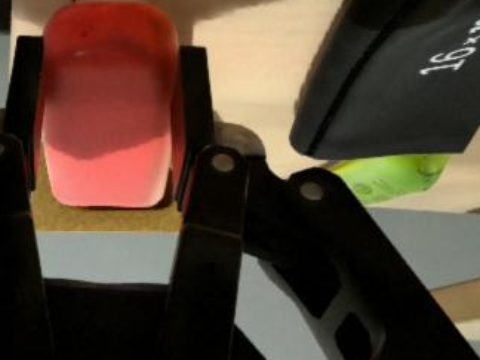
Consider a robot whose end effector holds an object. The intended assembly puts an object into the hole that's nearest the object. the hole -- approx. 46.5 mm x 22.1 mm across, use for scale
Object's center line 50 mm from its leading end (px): (108, 133)

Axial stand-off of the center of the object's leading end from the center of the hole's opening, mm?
Hard to tell from nearly end-on: about 3 to 32 mm. A side view would help.
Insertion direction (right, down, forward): [0.11, 0.06, 0.99]
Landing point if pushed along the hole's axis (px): (109, 186)
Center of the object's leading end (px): (108, 185)
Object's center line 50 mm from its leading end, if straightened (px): (97, 183)

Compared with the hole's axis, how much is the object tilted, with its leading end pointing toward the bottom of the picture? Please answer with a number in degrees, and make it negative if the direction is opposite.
+19.5

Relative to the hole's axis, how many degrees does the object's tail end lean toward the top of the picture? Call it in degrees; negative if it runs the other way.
+19.5

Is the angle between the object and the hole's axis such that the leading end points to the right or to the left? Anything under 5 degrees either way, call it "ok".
ok
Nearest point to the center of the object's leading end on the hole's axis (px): (117, 185)
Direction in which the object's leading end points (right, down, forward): [0.03, 0.39, 0.92]
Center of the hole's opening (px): (118, 185)
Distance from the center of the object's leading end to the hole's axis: 4 mm
